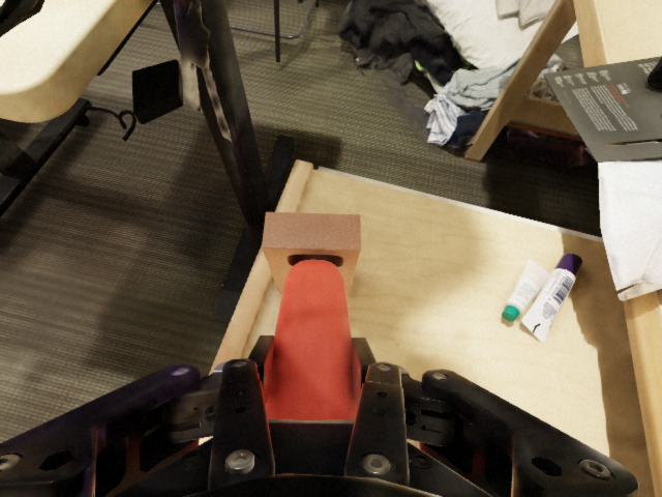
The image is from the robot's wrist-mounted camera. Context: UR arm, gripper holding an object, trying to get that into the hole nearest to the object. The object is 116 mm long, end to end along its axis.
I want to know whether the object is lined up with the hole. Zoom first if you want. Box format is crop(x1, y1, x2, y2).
crop(200, 180, 470, 450)
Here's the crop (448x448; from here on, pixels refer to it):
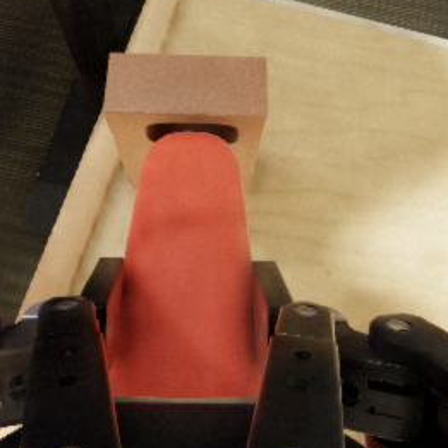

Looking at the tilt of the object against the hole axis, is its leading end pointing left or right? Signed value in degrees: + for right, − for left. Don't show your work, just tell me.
0

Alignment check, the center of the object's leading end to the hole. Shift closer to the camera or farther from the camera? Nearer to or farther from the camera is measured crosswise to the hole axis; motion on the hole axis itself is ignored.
Farther

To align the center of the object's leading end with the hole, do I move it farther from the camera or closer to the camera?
Farther

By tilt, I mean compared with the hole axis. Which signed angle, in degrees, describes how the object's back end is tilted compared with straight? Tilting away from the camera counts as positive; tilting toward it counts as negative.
-13°
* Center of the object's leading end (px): (192, 140)
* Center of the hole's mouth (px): (192, 134)
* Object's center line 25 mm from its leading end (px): (190, 202)
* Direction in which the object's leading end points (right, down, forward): [0.00, -0.79, 0.61]
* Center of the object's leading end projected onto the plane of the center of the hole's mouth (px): (192, 124)
